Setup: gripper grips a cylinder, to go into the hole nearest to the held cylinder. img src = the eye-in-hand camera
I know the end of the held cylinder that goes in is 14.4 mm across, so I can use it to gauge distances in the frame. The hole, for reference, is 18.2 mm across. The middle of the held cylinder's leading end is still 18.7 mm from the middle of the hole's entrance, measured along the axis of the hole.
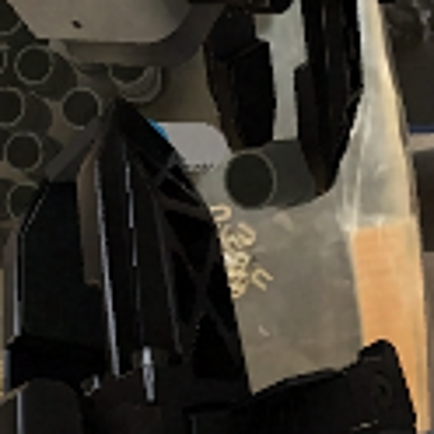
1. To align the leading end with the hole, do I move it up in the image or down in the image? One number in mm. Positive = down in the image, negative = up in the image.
12.3

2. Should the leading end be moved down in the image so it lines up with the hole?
yes

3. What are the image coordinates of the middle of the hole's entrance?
(248, 180)

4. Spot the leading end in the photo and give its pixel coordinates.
(213, 147)

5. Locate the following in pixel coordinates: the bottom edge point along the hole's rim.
(252, 207)

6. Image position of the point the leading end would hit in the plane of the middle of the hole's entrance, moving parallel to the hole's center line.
(245, 143)
